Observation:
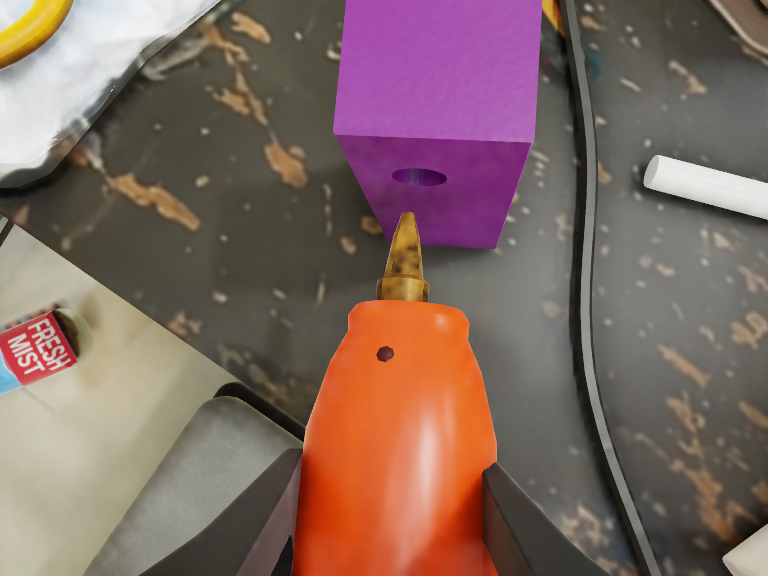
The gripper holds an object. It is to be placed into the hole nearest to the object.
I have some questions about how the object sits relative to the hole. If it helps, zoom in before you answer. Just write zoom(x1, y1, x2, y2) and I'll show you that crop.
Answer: zoom(260, 140, 600, 480)
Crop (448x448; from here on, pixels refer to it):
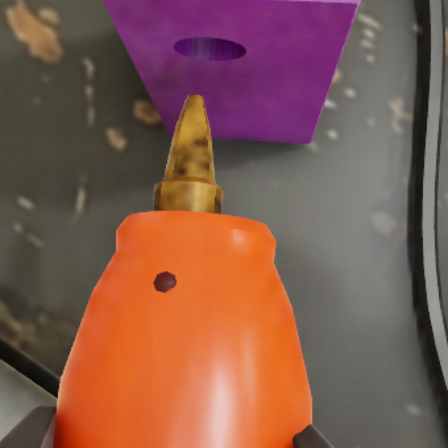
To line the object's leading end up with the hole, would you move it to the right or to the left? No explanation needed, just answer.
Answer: Right
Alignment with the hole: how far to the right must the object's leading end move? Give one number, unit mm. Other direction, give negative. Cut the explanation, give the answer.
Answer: 2
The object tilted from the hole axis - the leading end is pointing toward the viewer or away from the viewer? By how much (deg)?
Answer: 5° away
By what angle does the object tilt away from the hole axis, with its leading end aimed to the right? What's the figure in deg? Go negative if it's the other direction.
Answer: -1
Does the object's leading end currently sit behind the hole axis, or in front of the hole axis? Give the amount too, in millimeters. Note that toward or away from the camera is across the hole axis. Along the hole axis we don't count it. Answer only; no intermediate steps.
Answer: 4 mm in front
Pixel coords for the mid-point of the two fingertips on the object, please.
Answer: (169,445)
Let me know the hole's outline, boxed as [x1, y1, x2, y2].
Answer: [172, 37, 246, 60]
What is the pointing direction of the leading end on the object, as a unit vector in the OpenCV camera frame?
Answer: [0.08, -0.98, 0.21]
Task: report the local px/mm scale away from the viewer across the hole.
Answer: 2.0
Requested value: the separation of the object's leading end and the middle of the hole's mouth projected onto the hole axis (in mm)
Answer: 9
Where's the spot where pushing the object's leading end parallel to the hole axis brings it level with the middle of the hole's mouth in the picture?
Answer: (199,40)
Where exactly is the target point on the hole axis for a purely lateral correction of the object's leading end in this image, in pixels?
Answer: (205,104)
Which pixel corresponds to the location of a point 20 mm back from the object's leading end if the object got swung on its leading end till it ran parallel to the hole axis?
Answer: (184,231)
